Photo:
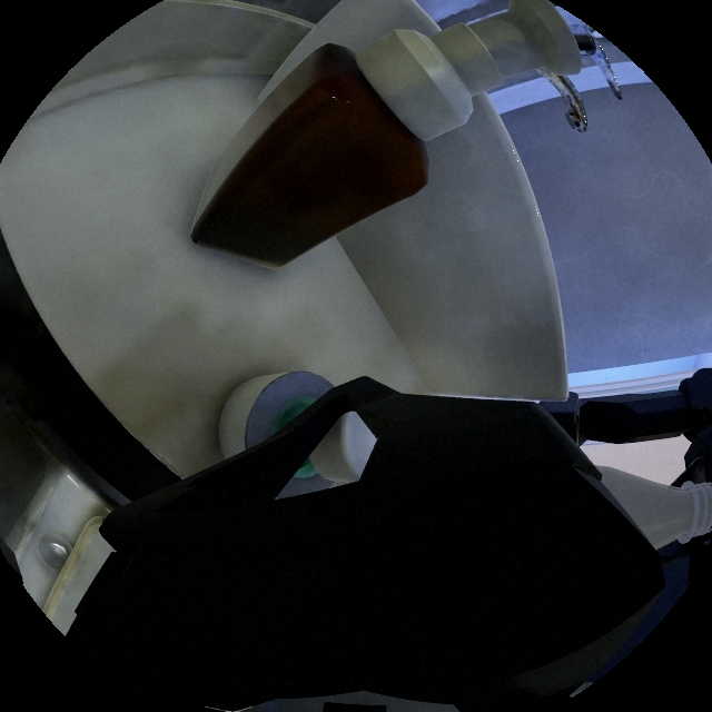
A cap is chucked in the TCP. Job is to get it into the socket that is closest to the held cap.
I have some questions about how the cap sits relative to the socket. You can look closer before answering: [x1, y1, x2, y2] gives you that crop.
[200, 350, 420, 570]
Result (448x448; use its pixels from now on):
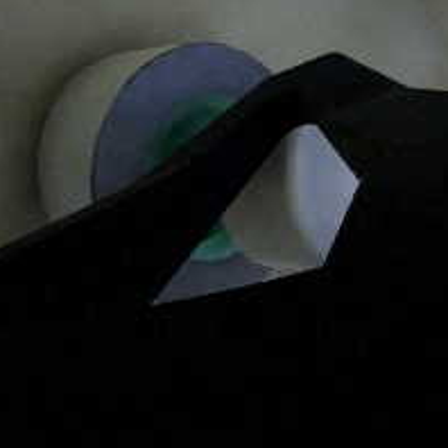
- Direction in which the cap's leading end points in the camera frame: [-0.82, 0.23, 0.52]
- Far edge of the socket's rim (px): (270, 186)
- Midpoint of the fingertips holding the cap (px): (344, 146)
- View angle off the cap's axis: 51°
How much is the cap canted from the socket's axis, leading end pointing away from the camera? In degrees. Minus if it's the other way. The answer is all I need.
-6
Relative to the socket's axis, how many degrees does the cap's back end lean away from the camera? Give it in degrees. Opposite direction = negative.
6
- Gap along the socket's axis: 25.4 mm
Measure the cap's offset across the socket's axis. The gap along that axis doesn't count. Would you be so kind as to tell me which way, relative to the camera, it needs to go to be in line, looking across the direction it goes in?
Away from the camera
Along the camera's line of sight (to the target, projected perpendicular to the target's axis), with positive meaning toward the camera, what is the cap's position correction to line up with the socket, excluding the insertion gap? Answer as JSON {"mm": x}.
{"mm": -6.8}
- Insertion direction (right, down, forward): [-0.74, 0.12, 0.66]
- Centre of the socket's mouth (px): (215, 178)
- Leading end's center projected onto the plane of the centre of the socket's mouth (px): (191, 169)
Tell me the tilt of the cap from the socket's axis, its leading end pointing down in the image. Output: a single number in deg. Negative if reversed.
9
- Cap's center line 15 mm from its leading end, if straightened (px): (339, 189)
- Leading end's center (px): (274, 181)
